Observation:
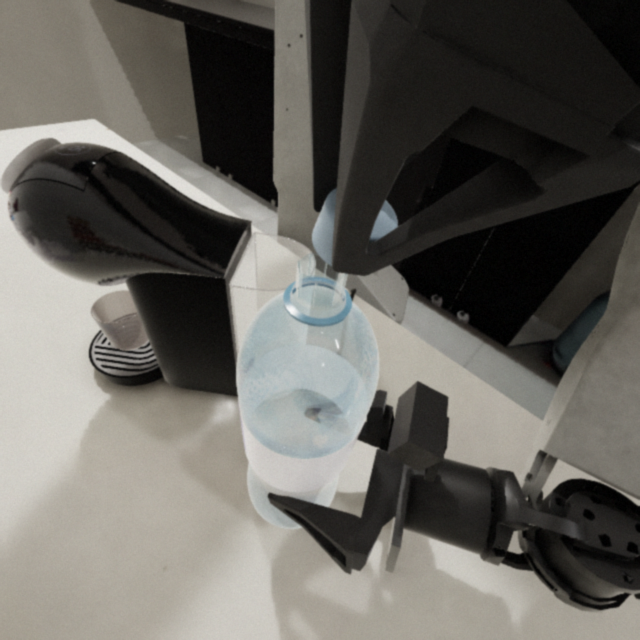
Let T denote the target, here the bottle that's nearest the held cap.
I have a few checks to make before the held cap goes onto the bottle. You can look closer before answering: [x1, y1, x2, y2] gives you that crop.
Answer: [280, 170, 410, 300]
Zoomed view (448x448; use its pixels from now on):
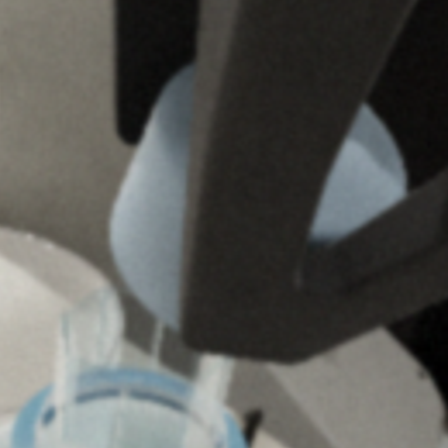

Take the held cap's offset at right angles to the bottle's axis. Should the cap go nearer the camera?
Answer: No

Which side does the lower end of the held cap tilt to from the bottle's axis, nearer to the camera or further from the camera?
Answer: Further

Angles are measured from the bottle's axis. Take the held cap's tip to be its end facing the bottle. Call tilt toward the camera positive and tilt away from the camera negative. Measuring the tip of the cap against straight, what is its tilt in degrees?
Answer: -12.2°

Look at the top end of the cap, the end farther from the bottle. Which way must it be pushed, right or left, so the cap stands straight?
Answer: Left
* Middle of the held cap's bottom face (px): (230, 255)
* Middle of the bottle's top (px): (146, 335)
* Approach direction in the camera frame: [-0.11, 0.69, 0.71]
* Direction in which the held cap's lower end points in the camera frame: [-0.27, 0.48, 0.83]
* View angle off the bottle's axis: 53.4°
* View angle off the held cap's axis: 47.2°
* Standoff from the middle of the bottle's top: 15.5 mm
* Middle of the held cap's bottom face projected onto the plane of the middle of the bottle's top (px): (209, 361)
